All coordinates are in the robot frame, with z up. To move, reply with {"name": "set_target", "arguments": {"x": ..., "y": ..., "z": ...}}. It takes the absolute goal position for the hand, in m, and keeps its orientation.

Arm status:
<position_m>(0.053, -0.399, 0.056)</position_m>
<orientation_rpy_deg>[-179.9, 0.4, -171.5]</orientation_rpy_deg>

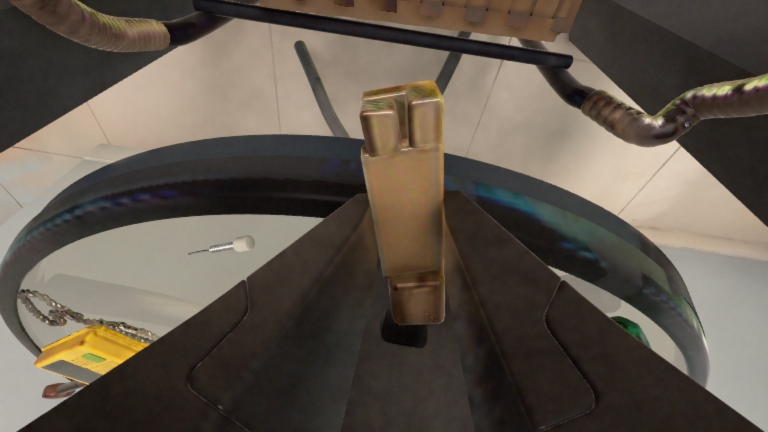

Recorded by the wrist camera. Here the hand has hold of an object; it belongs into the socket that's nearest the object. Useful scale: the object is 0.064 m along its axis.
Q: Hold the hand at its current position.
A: {"name": "set_target", "arguments": {"x": 0.053, "y": -0.399, "z": 0.056}}
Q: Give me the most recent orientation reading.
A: [-179.9, 0.4, -171.5]
